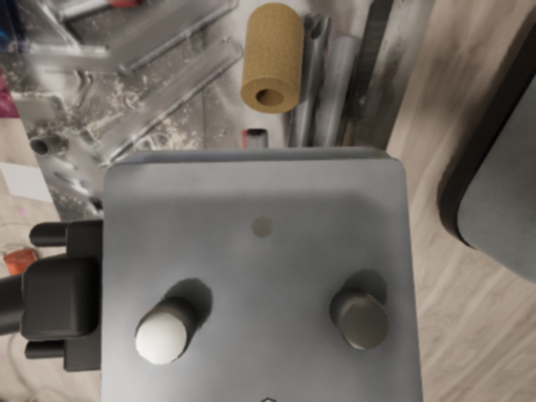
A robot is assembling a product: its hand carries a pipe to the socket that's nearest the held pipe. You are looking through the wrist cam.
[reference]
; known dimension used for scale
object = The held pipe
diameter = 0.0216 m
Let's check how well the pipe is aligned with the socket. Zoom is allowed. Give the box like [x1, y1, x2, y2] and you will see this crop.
[200, 60, 310, 170]
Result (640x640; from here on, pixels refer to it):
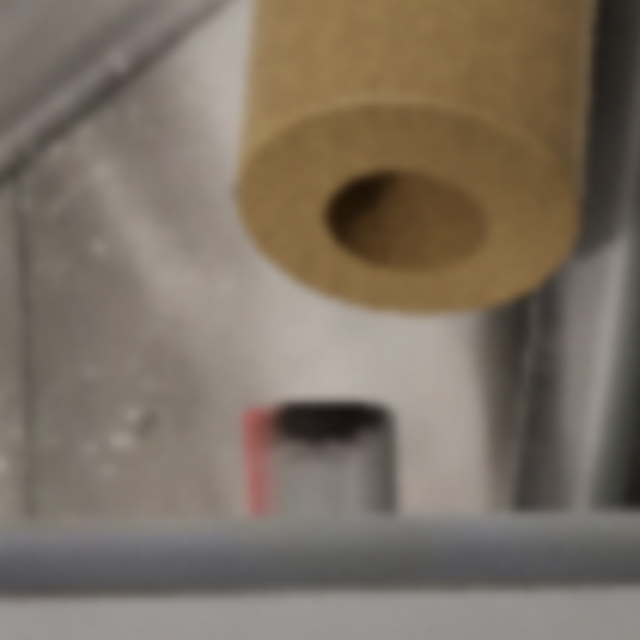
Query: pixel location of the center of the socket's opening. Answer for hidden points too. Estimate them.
(406, 224)
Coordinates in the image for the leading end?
(318, 415)
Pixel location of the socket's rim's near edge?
(413, 171)
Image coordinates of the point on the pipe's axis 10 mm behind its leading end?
(322, 489)
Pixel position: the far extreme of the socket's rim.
(400, 271)
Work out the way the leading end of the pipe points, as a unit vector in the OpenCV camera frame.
[-0.04, -0.98, -0.18]
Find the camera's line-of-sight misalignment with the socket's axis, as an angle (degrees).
57 deg
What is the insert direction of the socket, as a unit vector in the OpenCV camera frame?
[0.08, -0.99, 0.07]
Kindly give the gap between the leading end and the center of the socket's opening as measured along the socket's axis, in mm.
28.1 mm
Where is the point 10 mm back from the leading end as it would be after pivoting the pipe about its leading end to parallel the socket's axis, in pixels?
(312, 485)
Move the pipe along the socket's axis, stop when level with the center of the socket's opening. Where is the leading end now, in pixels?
(335, 225)
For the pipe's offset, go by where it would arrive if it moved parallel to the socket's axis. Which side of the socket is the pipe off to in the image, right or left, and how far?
Left, 10.0 mm
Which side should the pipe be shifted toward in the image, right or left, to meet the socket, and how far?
Right, 10.0 mm
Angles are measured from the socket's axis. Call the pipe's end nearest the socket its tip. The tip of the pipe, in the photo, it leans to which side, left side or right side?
left
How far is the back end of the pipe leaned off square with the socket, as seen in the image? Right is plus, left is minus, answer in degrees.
7°
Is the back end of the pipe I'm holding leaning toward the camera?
No.
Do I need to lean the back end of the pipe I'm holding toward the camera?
Yes.
